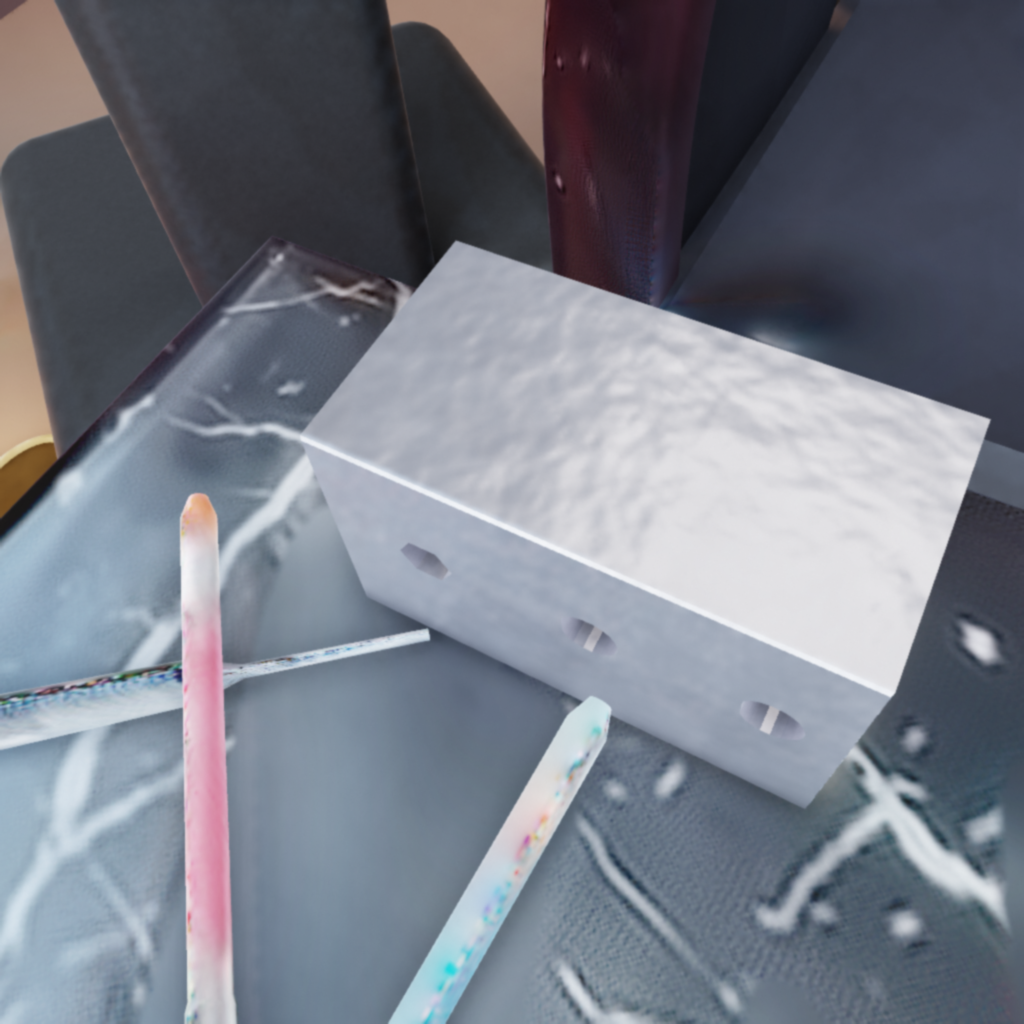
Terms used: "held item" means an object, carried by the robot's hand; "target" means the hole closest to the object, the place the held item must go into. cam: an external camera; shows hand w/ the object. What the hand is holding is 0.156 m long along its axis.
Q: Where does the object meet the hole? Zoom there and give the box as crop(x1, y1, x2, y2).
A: crop(480, 580, 780, 880)
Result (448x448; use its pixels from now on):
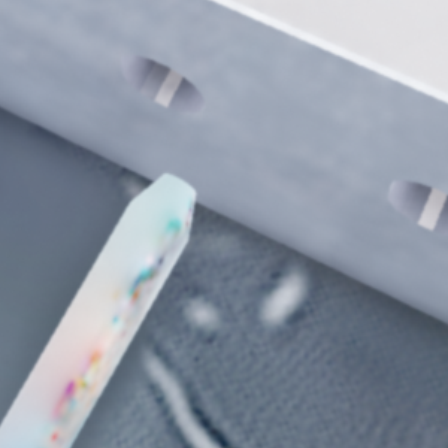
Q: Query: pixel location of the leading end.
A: (179, 184)
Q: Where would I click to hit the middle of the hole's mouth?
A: (160, 84)
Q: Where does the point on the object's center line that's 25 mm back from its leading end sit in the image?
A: (59, 393)
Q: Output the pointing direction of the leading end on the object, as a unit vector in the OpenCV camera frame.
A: [0.52, -0.77, 0.36]
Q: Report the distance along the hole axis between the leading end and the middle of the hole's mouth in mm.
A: 9.8 mm
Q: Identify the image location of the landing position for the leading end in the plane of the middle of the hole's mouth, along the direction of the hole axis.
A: (218, 109)
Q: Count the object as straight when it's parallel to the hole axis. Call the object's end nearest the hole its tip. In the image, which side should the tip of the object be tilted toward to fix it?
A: Left
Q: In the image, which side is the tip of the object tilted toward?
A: Right
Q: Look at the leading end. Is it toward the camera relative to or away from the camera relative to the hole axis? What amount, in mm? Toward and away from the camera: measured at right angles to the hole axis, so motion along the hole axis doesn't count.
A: Toward, 1.6 mm
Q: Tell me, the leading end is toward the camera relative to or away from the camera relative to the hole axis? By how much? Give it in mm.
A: Toward, 1.6 mm
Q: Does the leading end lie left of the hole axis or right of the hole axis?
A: Right
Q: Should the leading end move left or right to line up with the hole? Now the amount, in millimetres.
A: Left, 6.9 mm
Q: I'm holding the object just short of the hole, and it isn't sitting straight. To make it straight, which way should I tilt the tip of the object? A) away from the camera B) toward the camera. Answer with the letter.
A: A
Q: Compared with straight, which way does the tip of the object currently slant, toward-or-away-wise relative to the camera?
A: Toward the camera
